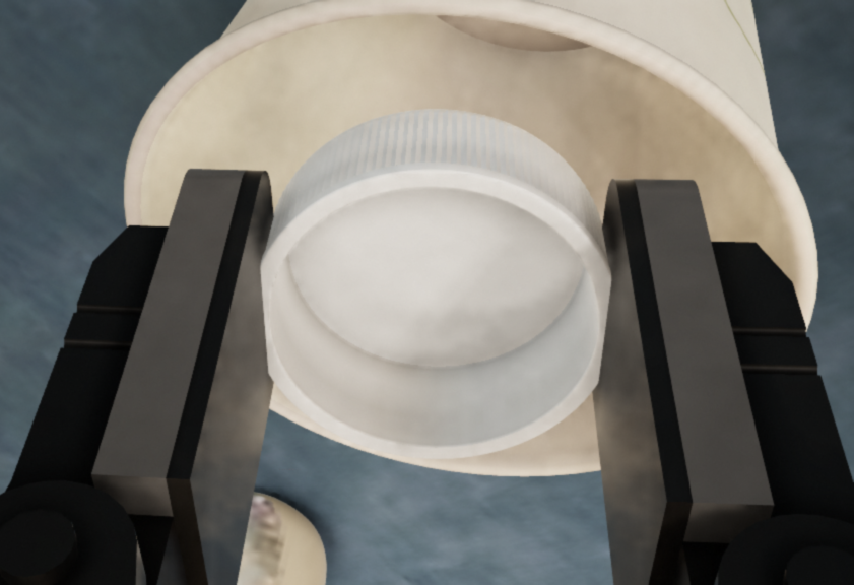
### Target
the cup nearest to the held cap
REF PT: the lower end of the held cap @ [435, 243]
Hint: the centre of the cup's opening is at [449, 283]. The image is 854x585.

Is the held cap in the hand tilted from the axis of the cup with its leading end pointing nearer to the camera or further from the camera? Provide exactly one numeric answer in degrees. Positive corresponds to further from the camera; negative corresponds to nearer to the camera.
12
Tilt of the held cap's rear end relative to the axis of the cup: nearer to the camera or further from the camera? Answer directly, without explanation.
nearer
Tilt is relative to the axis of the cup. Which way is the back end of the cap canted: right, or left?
It's canted right.
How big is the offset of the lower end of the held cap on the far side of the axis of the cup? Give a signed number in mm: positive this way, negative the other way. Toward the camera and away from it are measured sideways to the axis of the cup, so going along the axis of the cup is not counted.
-14.3
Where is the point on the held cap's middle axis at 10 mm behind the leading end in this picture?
[432, 306]
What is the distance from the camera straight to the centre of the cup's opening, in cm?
13.6 cm
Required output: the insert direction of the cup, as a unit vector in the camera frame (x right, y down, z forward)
[0.23, -0.73, 0.64]
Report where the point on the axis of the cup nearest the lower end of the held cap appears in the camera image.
[435, 339]
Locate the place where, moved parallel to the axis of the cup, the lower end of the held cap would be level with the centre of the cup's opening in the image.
[450, 186]
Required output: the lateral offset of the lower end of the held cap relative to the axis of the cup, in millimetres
14.4
